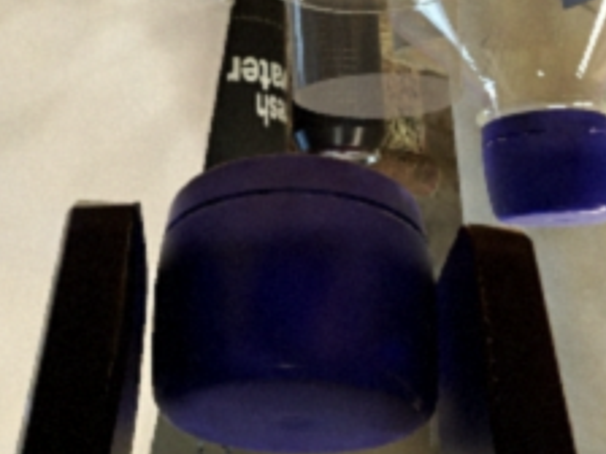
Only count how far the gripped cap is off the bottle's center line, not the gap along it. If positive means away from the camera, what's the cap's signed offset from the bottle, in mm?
-7.3 mm
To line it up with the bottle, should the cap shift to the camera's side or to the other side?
the other side
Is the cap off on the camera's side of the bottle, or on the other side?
the camera's side
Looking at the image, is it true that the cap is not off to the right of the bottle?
Yes
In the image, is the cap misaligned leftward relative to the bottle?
Yes
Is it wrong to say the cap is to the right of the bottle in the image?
Yes
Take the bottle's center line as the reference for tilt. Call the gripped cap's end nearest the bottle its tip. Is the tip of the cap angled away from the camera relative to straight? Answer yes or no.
yes
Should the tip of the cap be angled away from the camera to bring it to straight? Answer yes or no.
no
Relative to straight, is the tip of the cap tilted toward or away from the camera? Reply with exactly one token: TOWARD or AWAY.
AWAY
